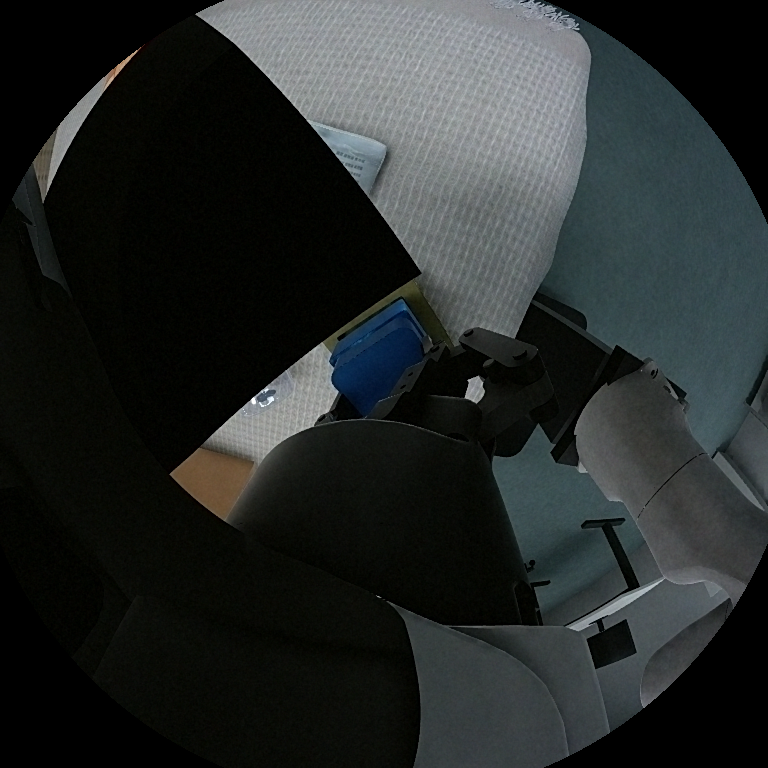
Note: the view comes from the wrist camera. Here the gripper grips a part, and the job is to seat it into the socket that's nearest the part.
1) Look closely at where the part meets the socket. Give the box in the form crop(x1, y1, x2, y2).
crop(330, 240, 540, 450)
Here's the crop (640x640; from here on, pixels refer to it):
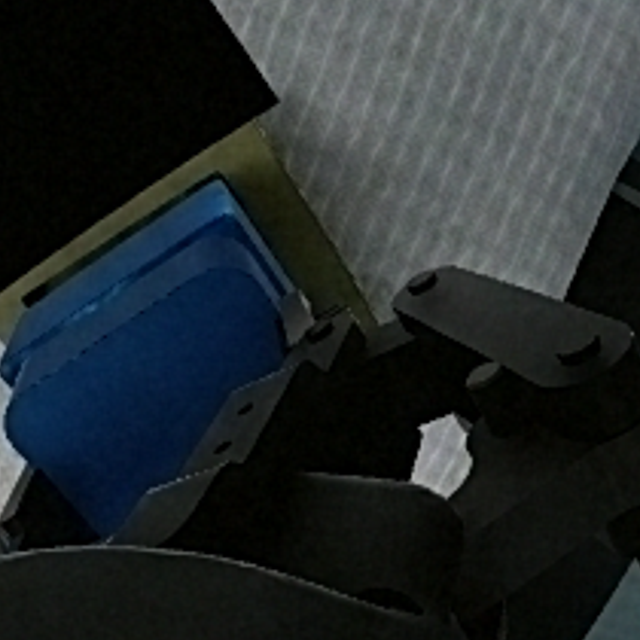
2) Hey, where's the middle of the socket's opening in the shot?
(183, 329)
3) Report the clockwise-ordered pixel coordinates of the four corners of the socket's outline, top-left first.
(19, 298), (218, 169), (342, 361), (151, 468)
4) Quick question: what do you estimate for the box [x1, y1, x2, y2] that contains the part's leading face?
[16, 177, 349, 487]
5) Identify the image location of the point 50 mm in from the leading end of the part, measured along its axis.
(191, 430)
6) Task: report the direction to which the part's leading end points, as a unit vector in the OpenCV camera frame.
[0.00, -0.47, 0.88]
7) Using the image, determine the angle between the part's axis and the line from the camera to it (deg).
22.0 degrees
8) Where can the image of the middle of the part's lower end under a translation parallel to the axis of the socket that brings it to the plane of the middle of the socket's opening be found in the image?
(186, 327)
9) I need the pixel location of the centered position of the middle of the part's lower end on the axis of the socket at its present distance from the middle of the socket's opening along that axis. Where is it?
(182, 344)
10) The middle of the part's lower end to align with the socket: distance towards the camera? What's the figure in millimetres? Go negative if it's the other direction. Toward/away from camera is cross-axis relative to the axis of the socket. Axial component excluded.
-0.4
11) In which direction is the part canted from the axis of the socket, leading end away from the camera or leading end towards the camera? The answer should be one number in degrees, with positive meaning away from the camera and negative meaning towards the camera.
1.4
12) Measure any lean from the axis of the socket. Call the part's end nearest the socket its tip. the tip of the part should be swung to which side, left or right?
right
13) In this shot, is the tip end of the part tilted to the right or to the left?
It's tilted to the left.
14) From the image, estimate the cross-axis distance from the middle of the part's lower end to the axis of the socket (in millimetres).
1.0 mm
